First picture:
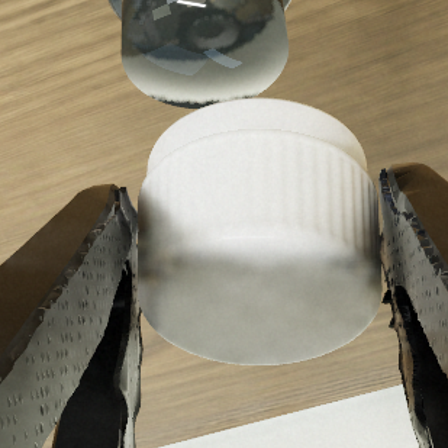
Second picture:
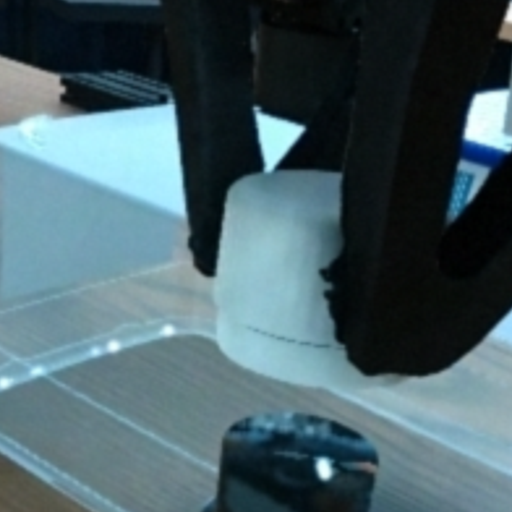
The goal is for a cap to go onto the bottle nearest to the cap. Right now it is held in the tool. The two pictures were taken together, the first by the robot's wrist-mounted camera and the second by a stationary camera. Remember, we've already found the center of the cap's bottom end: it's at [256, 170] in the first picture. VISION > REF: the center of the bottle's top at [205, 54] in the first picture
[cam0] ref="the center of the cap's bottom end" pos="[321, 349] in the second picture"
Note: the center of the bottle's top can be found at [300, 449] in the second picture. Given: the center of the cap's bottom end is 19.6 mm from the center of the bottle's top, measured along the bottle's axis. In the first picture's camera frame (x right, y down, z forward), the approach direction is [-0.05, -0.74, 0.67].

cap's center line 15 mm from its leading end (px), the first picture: [258, 265]
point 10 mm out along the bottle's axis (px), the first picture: [208, 106]
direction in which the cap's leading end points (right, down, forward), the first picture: [0.01, -0.72, 0.69]
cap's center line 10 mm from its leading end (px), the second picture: [330, 278]
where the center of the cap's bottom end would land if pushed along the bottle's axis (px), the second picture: [303, 471]
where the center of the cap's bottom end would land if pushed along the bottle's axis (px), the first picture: [246, 63]
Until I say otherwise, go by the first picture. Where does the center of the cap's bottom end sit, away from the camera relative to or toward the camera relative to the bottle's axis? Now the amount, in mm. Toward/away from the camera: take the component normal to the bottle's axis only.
2.7 mm away
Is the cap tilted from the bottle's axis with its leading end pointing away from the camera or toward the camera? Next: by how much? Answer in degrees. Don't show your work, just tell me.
1° away
